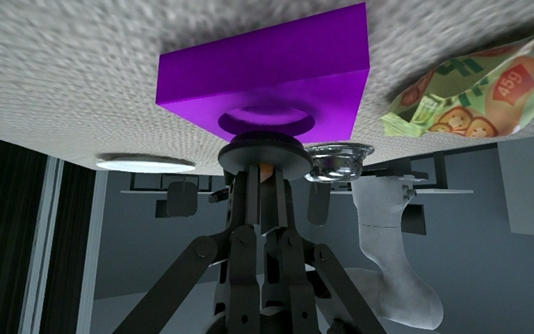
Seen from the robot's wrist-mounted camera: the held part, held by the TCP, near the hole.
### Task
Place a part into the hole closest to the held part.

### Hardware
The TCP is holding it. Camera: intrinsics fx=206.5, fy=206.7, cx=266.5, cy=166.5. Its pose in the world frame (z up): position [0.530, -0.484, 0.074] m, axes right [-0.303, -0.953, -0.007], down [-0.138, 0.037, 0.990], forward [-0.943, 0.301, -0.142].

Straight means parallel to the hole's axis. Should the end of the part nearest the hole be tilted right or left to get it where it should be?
left

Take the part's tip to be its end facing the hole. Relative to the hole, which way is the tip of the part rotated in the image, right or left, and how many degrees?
Right, 4 degrees

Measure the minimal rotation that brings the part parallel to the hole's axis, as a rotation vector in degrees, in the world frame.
[0, -13, 0]

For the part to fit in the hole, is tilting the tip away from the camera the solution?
No

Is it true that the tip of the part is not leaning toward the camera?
Yes

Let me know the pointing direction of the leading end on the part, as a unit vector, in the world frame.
[-0.23, 0.01, -0.97]

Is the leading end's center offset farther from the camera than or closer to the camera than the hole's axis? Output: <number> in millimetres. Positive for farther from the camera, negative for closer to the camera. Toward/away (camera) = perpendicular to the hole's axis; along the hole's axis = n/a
0.8
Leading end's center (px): (266, 149)
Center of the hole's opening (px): (266, 126)
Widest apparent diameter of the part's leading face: 74 px
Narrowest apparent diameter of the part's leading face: 33 px
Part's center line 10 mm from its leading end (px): (265, 163)
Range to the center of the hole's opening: 13.8 cm
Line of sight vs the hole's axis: 71°
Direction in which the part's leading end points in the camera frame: [0.07, -0.93, 0.36]
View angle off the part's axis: 64°
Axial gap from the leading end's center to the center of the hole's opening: 15.5 mm
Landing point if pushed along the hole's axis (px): (266, 126)
